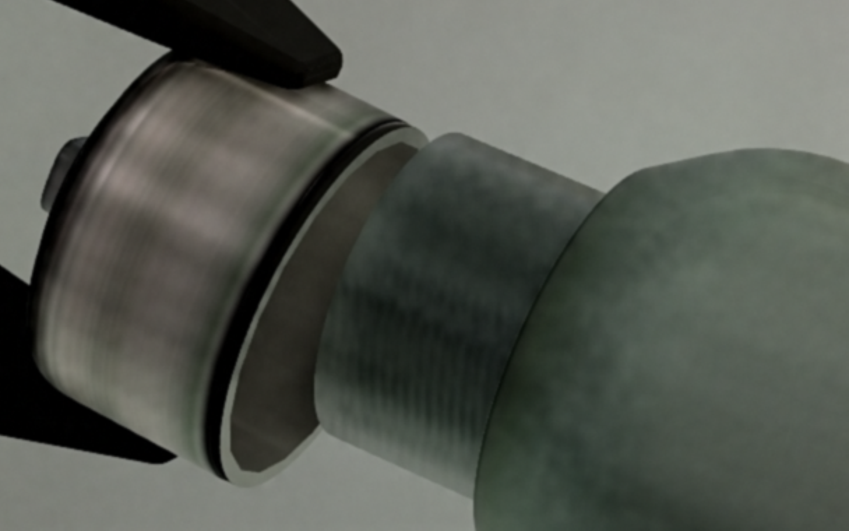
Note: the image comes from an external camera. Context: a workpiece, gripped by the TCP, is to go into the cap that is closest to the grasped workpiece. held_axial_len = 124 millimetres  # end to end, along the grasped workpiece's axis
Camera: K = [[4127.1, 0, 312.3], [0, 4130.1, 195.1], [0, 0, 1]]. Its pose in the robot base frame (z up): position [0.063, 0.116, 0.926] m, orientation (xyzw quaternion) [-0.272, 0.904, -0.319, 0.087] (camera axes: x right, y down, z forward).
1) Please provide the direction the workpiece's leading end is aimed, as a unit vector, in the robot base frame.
[1.00, 0.04, -0.07]
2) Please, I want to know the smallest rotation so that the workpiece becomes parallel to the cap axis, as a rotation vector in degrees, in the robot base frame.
[0, -4, -1]
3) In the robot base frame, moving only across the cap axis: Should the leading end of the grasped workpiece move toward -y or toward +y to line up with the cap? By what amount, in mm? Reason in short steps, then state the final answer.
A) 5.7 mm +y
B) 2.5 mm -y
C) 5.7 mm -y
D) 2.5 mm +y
Move toward the bottom of the picture ≈ 6.6 mm, along [-0.01, 0.84, -0.55]
Move away from the viewer ≈ -0.2 mm, along [0.01, -0.55, -0.84]
y: 6.6 × 0.84 + -0.2 × -0.55 = 5.7 mm
=> A
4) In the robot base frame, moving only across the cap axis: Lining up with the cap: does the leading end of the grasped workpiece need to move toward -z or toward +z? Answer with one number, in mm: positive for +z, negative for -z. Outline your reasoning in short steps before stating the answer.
Move toward the bottom of the picture ≈ 6.6 mm, along [-0.01, 0.84, -0.55]
Move away from the viewer ≈ -0.2 mm, along [0.01, -0.55, -0.84]
z: 6.6 × -0.55 + -0.2 × -0.84 = -3.5 mm
=> -3.5
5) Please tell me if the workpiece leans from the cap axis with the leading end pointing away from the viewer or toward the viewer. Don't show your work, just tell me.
away
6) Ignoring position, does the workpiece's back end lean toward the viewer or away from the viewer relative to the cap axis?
toward
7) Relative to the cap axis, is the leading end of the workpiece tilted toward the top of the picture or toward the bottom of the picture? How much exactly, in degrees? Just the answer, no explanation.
down, 3 deg
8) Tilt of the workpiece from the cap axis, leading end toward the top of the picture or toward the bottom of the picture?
down
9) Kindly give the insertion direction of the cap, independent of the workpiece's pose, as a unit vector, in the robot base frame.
[1.00, 0.01, 0.00]
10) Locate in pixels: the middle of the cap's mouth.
[329, 307]
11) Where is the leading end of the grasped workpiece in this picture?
[399, 285]
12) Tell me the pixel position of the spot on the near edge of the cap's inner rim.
[275, 281]
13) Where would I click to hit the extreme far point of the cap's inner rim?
[378, 332]
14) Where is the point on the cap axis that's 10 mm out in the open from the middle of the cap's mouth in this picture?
[395, 342]
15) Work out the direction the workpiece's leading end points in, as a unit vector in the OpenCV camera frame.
[-0.85, -0.37, 0.37]
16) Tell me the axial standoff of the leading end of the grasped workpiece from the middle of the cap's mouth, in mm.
6.9 mm
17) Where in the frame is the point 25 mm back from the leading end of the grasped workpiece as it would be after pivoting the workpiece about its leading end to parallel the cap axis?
[568, 372]
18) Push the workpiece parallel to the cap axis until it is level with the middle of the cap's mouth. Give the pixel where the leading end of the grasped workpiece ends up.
[353, 262]
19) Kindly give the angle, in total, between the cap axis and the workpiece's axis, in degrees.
4 deg
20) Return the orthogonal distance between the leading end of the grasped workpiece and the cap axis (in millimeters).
6.6 mm
